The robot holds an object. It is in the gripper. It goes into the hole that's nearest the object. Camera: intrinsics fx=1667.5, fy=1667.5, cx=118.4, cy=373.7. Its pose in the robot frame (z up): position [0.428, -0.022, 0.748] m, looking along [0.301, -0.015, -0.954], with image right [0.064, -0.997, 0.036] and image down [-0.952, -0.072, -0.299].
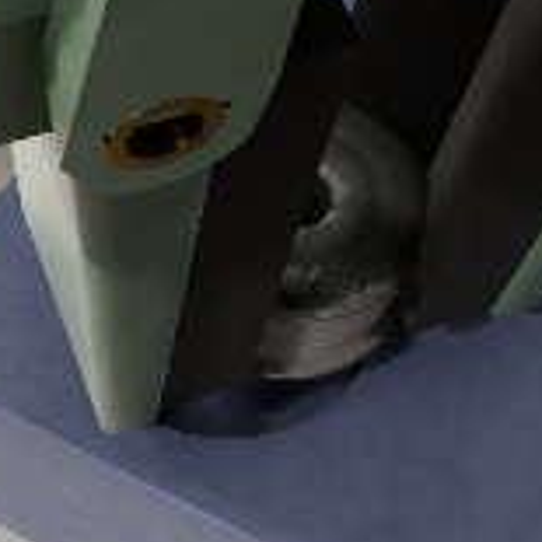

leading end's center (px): (280, 268)
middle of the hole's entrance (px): (225, 320)
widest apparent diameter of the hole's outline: 288 px
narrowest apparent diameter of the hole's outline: 221 px
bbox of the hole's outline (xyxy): [81, 215, 369, 437]
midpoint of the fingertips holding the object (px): (286, 237)
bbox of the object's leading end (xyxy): [151, 161, 407, 383]
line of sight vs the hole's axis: 40°
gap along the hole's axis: 5 mm
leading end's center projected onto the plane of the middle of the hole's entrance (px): (277, 302)
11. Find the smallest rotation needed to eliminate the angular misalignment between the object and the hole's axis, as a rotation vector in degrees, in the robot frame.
[-4, 11, 0]
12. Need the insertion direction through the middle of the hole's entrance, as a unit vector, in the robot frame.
[-0.34, -0.09, -0.93]
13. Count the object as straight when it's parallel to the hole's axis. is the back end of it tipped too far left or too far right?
right
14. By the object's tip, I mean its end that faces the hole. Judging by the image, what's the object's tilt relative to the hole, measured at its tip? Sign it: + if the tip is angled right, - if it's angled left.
-4°
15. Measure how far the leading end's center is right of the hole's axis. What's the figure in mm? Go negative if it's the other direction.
+4
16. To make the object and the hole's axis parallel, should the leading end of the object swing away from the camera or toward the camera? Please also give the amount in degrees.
11° toward
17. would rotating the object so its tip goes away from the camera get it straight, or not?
no
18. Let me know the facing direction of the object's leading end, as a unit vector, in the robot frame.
[-0.16, -0.02, -0.99]
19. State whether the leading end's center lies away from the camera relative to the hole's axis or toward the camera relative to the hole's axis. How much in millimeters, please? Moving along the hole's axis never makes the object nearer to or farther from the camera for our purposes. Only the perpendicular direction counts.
2 mm away
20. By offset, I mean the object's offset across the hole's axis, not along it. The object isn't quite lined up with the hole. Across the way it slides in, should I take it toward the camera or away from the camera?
toward
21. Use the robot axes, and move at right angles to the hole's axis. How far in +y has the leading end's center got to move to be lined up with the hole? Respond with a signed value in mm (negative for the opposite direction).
+5
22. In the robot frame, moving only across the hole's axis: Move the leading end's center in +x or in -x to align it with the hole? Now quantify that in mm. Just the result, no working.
2 mm -x
